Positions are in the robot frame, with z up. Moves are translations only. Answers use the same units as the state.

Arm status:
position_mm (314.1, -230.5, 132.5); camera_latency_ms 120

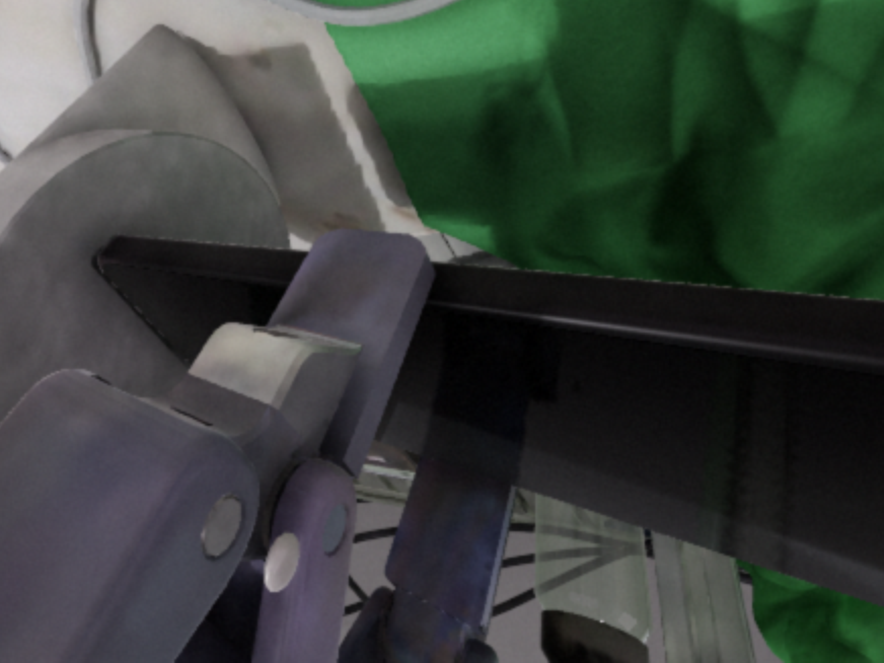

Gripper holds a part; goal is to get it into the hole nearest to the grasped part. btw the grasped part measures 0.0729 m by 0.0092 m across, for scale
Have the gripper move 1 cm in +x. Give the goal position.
(324.1, -230.5, 132.5)
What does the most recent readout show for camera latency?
120 ms
